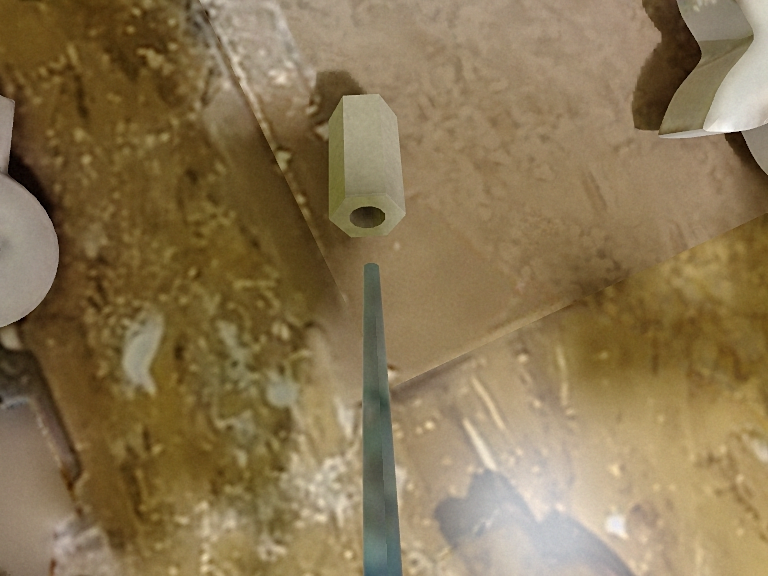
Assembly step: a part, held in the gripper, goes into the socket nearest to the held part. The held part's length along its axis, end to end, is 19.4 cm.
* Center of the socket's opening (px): (367, 217)
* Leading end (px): (371, 267)
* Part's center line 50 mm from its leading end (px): (381, 518)
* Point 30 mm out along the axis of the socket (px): (373, 341)
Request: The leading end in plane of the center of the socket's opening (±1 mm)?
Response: No
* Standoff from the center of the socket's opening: 11.9 mm
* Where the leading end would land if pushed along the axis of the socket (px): (368, 222)
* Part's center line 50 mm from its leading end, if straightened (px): (383, 519)
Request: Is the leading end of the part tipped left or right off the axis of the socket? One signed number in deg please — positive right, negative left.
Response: 0
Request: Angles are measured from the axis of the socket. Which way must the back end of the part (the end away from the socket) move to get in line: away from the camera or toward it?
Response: Away from the camera
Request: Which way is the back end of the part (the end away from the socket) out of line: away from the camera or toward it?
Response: Toward it
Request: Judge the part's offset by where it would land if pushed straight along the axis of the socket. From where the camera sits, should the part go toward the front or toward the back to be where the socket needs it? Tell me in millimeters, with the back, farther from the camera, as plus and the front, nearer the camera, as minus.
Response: -2.0 mm
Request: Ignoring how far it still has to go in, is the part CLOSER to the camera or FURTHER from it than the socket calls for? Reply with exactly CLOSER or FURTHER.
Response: FURTHER
